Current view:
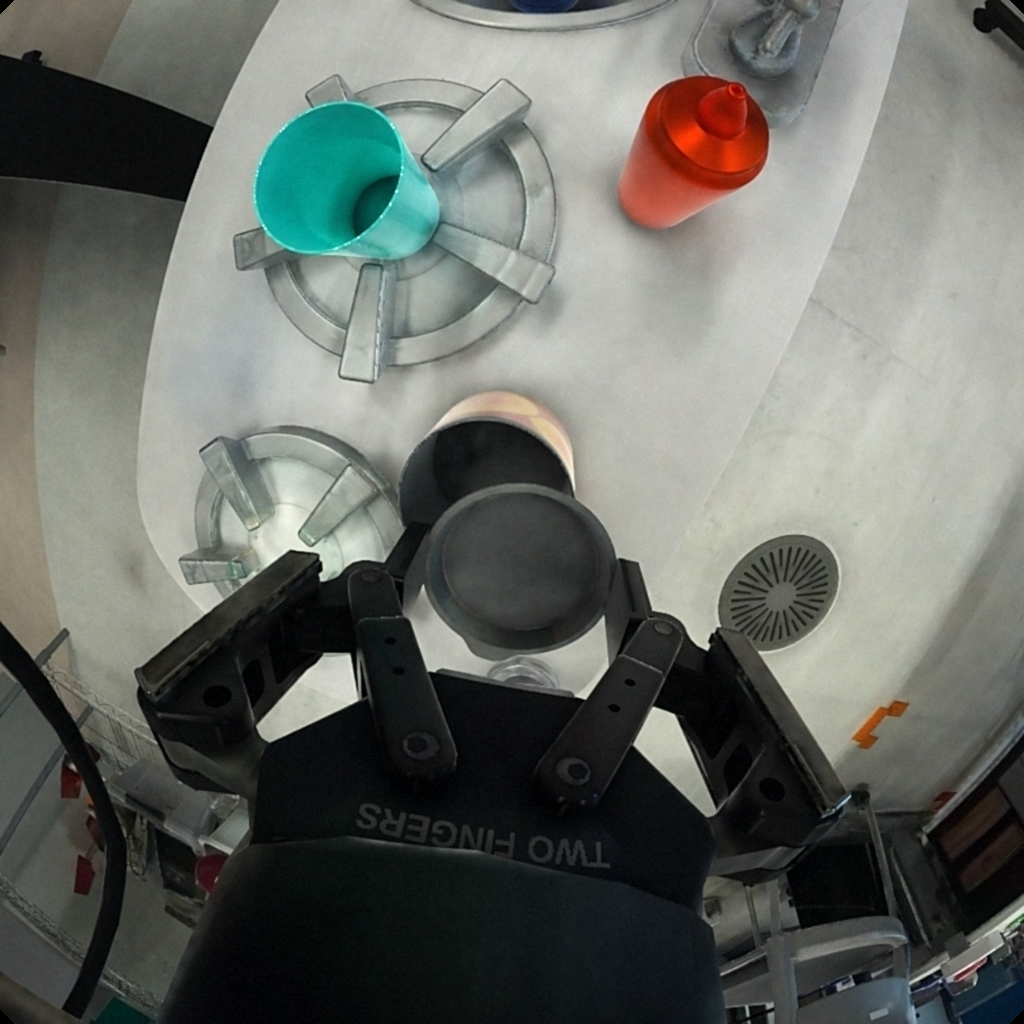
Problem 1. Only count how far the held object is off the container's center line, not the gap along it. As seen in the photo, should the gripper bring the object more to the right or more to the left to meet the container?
It should bring it more to the left.

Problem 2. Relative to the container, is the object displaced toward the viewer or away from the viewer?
Away from the viewer
